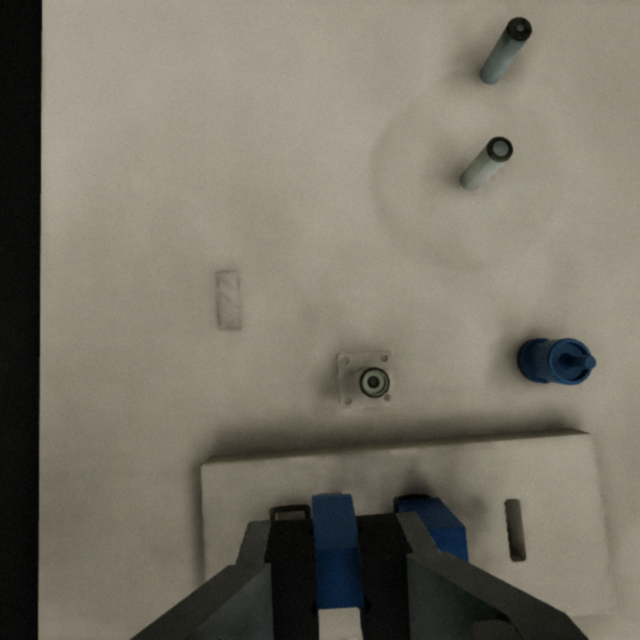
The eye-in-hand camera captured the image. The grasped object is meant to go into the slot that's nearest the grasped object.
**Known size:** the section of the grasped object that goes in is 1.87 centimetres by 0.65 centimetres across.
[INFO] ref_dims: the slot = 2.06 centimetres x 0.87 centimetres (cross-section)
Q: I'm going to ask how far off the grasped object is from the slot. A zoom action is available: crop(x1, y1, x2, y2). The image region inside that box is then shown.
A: crop(220, 380, 480, 640)
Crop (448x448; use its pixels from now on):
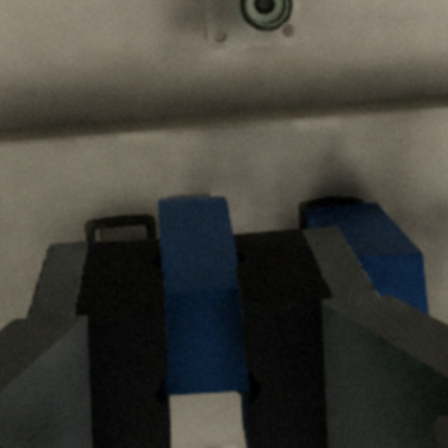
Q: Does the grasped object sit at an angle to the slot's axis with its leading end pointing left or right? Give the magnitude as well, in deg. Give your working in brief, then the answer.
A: Leading end at (192, 262)
20 mm back along its center line: (201, 316)
If it were straight, that would be at (203, 345)
The difference has a component of 1.7 px left
At about 8.44 px/mm, that's 1.7 / 8.44 = 0.2 mm
Its back end leans asin(0.2 / 20) = 1° that way, so its leading end points right
=> 1° right
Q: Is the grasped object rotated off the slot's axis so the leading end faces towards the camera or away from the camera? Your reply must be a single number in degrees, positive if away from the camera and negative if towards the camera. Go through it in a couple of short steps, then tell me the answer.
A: If it were straight, the grasped object would be seen about 25° from end-on
It's seen about 16° from end-on
Its back end leans 25 - 16 = 9° towards the camera, so its leading end points away from the camera
=> 9
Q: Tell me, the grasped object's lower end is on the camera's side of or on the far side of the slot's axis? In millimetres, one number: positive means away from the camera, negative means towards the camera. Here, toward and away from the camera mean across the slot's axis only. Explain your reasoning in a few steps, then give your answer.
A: Leading end at (192, 262), slot at (123, 291)
Gap along the axis ≈ 9.8 mm
Pushed straight in, it lands at (188, 233)
Its miss has a component of 55.8 px towards the camera
Scale that way ≈ 6.39 px/mm
Offset = 55.8 / 6.39 = 8.7 mm
=> -8.7
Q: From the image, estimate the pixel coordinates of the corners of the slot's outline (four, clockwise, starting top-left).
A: (93, 228), (146, 224), (154, 356), (101, 361)
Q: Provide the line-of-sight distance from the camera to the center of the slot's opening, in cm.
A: 12.1 cm
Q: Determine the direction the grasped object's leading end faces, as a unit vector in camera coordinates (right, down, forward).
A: [-0.02, 0.25, 0.97]
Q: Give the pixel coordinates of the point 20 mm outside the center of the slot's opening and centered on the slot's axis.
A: (117, 373)
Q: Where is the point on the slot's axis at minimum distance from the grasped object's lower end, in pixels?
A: (121, 327)
